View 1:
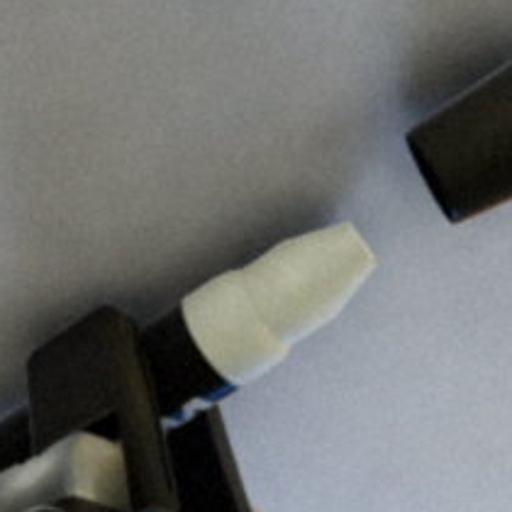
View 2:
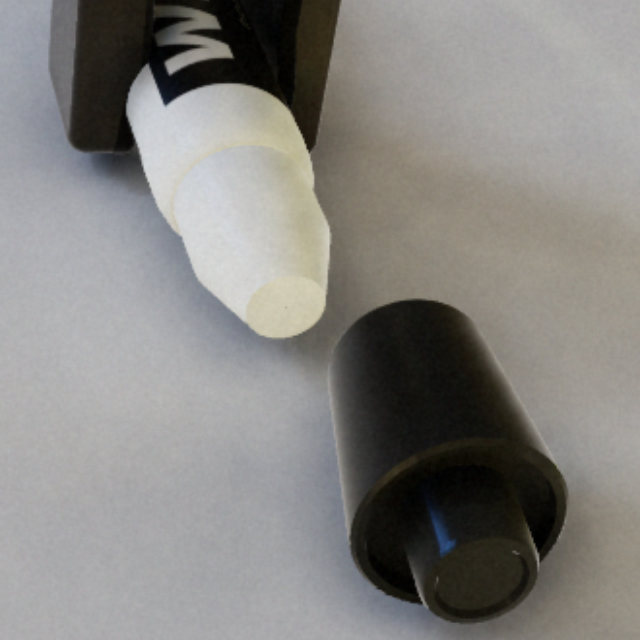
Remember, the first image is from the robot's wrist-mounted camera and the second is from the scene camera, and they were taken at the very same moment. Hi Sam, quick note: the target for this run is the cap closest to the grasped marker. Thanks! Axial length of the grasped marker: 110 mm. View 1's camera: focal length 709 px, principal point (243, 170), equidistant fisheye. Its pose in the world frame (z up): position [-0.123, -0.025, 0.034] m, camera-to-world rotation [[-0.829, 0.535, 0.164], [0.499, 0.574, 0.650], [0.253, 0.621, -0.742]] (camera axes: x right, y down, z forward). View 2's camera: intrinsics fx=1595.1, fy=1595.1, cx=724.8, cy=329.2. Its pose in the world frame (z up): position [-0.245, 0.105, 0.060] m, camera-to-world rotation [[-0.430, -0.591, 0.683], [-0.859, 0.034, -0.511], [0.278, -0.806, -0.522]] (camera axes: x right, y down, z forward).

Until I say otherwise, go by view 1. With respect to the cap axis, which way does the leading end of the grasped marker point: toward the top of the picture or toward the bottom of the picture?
Up

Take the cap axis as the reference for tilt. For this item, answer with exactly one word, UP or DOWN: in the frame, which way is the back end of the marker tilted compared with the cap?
DOWN

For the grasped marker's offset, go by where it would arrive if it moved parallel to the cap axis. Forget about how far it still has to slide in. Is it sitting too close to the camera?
No

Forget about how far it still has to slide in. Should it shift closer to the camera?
Yes

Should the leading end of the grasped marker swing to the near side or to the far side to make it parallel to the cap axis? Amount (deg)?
Far side, 3 deg

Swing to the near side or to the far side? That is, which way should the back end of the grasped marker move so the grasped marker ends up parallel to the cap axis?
Near side
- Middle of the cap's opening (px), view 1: (431, 177)
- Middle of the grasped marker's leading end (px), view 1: (362, 242)
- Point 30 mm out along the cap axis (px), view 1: (246, 273)
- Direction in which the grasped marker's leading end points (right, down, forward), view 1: [0.81, -0.57, -0.13]
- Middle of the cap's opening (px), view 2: (407, 364)
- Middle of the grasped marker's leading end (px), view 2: (285, 307)
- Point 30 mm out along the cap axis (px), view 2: (353, 202)
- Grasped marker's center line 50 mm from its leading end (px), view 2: (183, 50)
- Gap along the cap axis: 13.2 mm
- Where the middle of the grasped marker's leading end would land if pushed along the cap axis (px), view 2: (305, 386)
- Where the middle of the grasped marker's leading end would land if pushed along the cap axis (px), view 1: (436, 202)

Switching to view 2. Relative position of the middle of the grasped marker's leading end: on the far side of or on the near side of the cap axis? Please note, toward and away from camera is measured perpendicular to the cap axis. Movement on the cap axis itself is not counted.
Near side

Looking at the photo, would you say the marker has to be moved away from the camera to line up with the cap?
Yes

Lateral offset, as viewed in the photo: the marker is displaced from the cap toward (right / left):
Left

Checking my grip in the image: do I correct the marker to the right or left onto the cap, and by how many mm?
Right, 9.7 mm
